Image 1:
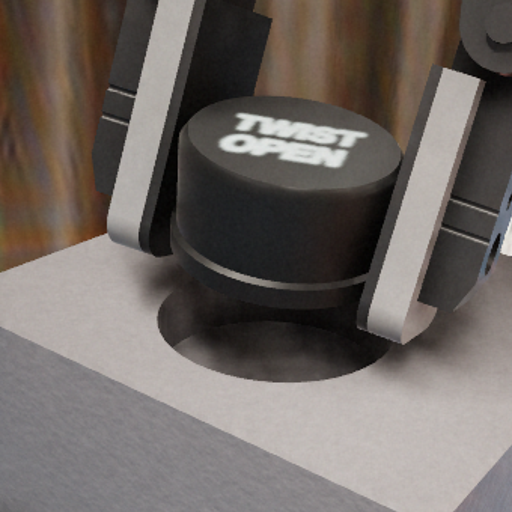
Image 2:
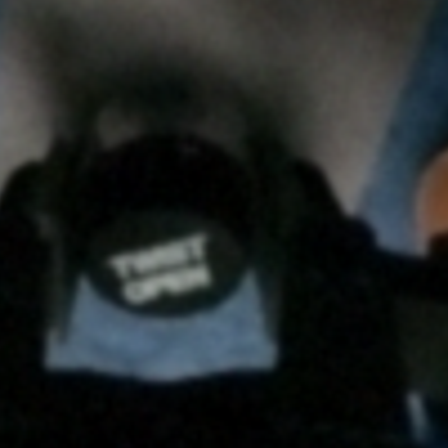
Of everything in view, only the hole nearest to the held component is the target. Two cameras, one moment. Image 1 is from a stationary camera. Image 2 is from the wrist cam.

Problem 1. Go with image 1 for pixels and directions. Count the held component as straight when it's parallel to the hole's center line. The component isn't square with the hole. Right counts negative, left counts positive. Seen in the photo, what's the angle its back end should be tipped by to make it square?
1.8°
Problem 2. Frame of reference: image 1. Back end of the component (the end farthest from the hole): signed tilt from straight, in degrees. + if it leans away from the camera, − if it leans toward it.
-6.5°
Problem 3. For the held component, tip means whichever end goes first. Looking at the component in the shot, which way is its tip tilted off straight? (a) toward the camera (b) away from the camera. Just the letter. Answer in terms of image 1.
b
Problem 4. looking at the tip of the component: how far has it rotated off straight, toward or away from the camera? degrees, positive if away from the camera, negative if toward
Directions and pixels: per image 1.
+6.5°
